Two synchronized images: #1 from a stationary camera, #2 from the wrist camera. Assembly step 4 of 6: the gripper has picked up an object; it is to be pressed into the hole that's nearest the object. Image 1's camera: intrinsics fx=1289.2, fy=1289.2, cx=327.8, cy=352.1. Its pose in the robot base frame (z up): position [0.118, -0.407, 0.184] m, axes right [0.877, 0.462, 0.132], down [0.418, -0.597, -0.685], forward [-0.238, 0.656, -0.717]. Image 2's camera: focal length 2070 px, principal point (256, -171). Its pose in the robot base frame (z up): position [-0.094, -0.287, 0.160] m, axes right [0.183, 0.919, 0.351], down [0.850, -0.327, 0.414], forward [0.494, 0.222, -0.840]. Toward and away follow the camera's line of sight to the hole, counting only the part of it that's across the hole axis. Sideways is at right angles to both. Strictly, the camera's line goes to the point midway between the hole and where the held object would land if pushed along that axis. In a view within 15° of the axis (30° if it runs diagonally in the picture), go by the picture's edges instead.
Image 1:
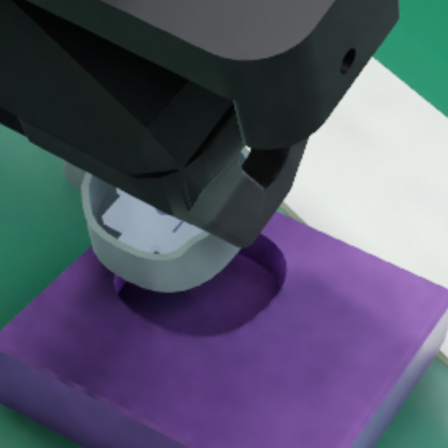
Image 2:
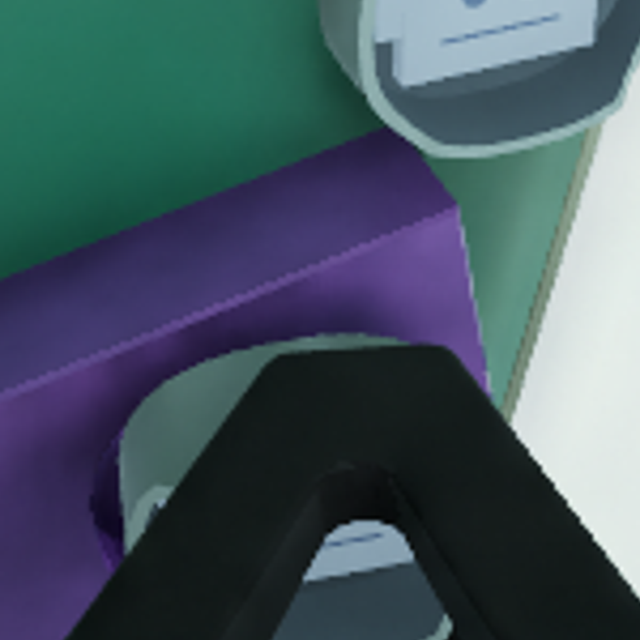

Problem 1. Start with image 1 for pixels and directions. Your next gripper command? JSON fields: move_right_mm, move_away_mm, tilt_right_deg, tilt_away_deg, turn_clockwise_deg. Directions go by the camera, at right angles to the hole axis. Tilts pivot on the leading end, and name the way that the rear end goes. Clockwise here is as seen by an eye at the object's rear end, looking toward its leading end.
{"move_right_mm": 5.0, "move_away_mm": -5.4, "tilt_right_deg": 7, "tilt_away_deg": 12, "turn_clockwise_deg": 0}
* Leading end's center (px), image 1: (176, 222)
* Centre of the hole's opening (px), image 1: (201, 272)
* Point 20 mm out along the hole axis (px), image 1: (209, 180)
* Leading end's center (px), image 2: (296, 452)
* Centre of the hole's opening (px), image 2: (260, 473)
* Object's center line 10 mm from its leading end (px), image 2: (313, 547)
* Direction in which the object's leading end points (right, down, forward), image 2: [-0.12, -0.47, 0.87]
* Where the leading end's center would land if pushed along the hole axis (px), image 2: (270, 405)
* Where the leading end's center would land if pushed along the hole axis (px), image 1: (174, 248)

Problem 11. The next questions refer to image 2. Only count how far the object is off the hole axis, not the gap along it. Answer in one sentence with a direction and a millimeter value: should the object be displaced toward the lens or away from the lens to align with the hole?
It should be displaced 6 mm away from the lens.

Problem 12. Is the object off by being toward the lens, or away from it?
Toward the lens, 6 mm.
